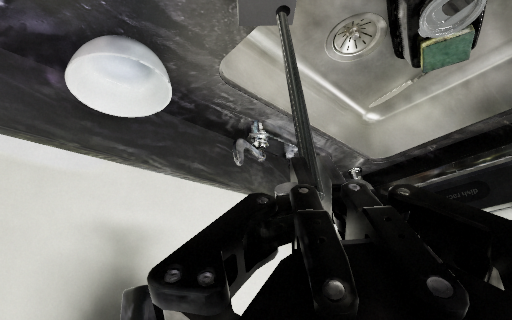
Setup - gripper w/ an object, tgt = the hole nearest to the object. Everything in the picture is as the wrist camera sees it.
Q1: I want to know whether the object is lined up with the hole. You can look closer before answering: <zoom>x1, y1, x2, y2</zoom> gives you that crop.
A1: <zoom>240, 0, 340, 100</zoom>
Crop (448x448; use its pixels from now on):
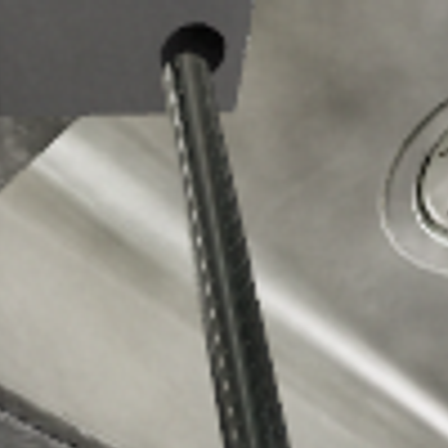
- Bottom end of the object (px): (186, 76)
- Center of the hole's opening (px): (192, 53)
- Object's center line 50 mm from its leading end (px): (208, 192)
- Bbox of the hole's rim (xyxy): [160, 23, 225, 82]
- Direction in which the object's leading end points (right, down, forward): [-0.03, -0.75, 0.66]
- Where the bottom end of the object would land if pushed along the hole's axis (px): (184, 64)

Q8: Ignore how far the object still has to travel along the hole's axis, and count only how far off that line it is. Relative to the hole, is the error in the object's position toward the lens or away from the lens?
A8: Away from the lens

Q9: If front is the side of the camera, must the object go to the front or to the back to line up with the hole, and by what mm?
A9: To the front, 2.2 mm.

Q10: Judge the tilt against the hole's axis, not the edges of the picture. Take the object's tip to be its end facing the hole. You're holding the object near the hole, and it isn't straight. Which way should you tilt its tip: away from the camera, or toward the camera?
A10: toward

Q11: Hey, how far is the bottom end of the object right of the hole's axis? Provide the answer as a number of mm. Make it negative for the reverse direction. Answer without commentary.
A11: -2.3
